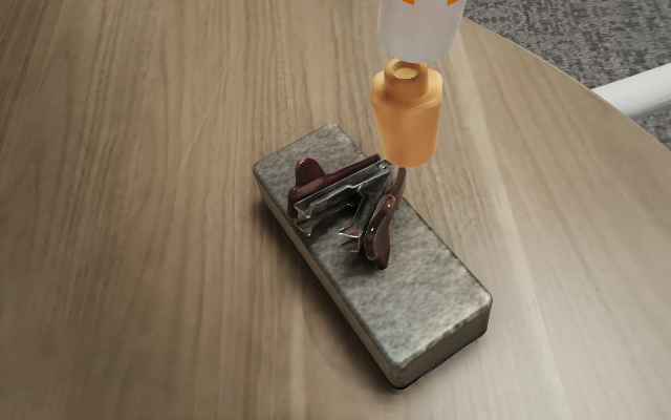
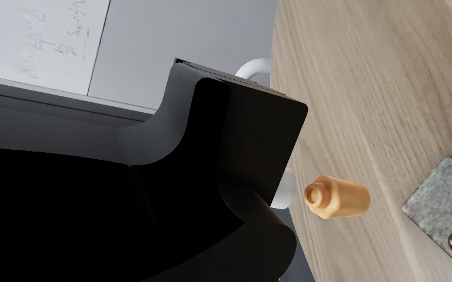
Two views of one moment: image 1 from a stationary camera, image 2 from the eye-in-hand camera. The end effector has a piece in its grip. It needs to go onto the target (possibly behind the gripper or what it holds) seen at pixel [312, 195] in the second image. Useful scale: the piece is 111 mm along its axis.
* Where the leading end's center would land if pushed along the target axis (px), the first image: (416, 75)
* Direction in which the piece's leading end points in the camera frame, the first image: [-0.01, 0.44, 0.90]
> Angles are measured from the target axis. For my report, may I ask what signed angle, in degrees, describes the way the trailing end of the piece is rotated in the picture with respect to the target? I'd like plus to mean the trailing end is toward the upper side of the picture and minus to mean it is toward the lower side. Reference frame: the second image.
+6°
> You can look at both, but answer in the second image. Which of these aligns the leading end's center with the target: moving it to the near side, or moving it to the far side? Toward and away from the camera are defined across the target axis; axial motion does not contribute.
Near side
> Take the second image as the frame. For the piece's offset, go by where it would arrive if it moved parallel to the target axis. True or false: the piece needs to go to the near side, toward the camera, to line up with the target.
True
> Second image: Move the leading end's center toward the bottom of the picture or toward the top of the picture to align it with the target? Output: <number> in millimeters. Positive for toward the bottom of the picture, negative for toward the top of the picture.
2
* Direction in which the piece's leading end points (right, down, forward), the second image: [0.93, 0.23, 0.30]
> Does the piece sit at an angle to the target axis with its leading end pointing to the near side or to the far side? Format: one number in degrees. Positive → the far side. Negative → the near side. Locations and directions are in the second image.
-10
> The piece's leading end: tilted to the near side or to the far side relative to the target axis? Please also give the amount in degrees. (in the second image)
10° to the near side
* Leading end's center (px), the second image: (285, 188)
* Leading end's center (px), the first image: (416, 33)
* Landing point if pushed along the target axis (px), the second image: (306, 190)
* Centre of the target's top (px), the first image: (405, 68)
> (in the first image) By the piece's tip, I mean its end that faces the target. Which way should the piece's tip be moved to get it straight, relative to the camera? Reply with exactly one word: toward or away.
toward
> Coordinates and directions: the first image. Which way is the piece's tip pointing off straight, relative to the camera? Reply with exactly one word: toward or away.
away
